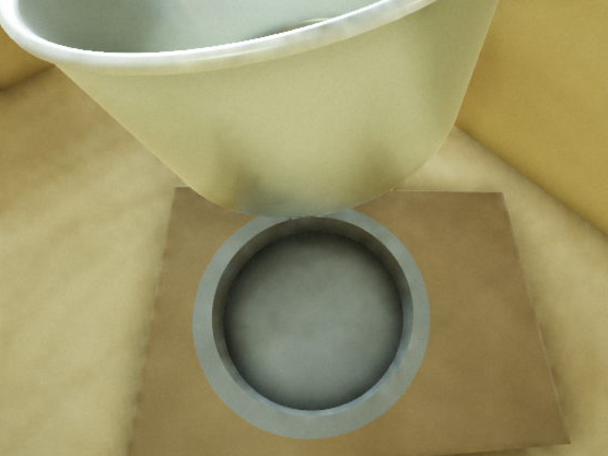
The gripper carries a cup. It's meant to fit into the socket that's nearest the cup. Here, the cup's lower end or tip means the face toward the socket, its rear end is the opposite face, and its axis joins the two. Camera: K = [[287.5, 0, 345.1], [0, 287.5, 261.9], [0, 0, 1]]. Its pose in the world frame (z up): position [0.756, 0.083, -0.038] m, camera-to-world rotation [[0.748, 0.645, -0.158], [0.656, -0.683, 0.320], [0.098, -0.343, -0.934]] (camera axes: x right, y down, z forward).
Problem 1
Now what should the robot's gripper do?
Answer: Swing the cup's rear end 12 degrees to the right and 6 degrees nearer to the camera, pivoting on its lower end. Move the cup 1.0 mm to the right and 30.4 mm nearer to the camera. Then guide it straight in.

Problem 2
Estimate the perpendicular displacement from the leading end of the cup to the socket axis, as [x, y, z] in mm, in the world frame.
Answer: [21.8, -21.2, 0.0]

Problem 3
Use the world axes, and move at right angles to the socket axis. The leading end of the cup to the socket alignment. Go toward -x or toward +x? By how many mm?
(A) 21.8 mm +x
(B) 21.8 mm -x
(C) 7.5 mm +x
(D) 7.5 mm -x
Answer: A

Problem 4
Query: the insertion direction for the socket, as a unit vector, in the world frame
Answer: [0.00, 0.00, -1.00]

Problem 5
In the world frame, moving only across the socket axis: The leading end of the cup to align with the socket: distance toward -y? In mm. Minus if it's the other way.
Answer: 21.2
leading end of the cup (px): (310, 105)
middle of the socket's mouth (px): (316, 304)
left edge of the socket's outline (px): (212, 307)
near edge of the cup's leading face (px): (307, 222)
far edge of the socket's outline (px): (315, 216)
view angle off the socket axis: 12 degrees
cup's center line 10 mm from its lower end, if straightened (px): (309, 51)
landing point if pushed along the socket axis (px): (312, 211)
